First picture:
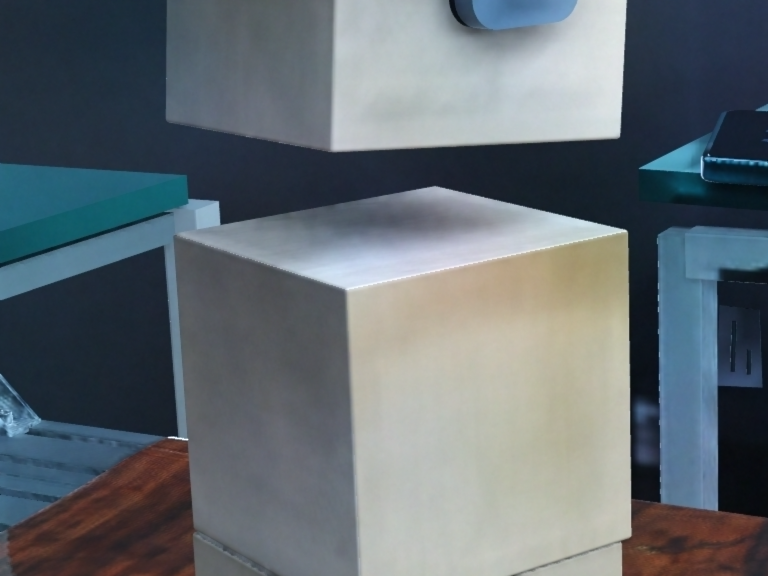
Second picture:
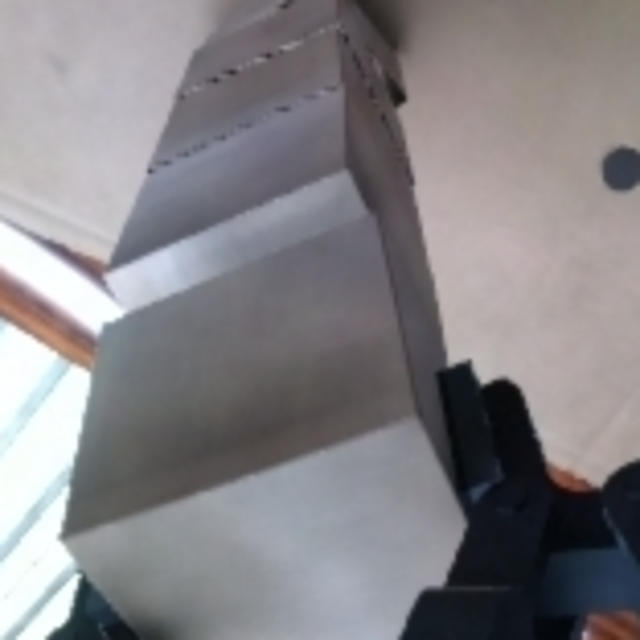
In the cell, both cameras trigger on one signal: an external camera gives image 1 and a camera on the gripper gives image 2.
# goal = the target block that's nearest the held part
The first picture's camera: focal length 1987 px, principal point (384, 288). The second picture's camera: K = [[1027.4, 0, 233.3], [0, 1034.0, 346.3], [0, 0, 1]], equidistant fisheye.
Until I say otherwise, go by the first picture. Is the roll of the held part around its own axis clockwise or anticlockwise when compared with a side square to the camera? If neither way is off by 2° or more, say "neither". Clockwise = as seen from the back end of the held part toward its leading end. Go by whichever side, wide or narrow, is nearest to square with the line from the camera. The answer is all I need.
Anticlockwise
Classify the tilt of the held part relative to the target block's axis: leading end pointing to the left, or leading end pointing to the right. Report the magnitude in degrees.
Left, 3.6°
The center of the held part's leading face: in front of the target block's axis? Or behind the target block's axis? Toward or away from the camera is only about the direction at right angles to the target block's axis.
Behind
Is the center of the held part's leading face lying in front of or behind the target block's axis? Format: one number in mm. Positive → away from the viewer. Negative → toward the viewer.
+3.7
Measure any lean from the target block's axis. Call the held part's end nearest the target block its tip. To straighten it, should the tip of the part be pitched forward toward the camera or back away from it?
The tip should be pitched back away from the camera.
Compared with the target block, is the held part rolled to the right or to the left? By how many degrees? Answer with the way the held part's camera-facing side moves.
Left, 1.3°
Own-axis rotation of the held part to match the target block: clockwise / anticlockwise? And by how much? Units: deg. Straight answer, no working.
Anticlockwise, 1.3°
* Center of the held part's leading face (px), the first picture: (387, 130)
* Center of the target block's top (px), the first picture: (395, 231)
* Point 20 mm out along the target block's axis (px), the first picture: (391, 122)
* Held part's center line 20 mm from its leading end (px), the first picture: (389, 19)
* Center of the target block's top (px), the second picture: (282, 337)
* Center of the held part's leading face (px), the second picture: (297, 382)
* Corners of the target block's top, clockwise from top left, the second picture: (99, 274), (349, 165), (456, 396), (226, 479)
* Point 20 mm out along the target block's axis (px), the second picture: (279, 387)
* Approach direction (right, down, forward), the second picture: [0.08, -0.52, 0.85]
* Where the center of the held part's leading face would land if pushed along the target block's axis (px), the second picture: (299, 337)
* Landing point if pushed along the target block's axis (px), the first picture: (392, 227)
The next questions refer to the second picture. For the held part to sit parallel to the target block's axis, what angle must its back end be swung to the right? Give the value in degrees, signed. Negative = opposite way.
-4.0
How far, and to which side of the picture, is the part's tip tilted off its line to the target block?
4.0° to the left
